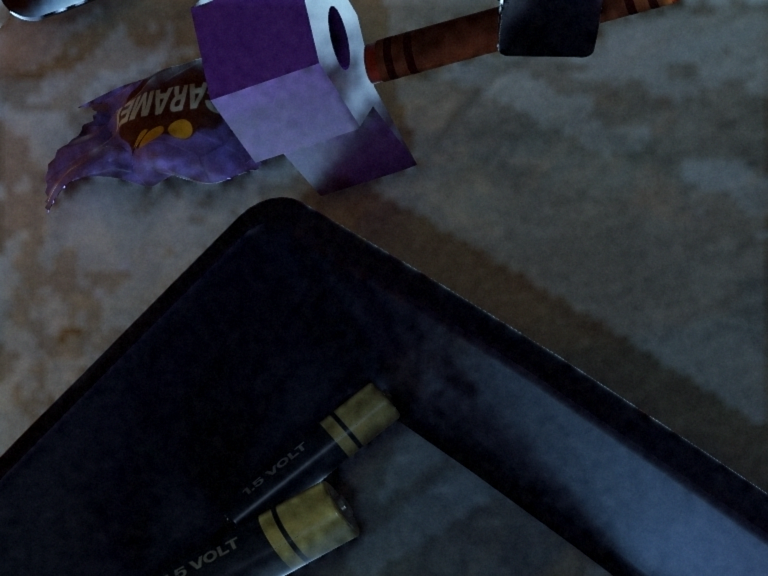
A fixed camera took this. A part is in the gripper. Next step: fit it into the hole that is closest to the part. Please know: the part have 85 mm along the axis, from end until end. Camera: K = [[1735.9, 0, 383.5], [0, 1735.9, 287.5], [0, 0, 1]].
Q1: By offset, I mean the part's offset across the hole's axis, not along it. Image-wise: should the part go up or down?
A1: Up
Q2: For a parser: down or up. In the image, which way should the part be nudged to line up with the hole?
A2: up
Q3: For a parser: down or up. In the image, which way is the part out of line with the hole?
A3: down
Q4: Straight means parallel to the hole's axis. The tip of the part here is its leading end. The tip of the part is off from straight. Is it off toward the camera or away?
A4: toward
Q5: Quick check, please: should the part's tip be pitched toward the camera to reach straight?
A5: No
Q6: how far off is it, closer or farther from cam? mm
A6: farther, 9 mm
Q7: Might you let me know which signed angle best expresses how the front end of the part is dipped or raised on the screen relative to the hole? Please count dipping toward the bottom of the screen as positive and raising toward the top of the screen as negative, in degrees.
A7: -3.2°
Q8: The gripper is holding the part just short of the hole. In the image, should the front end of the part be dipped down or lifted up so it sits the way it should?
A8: down
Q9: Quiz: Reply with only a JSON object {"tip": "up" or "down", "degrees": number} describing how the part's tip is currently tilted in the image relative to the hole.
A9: {"tip": "up", "degrees": 3.2}
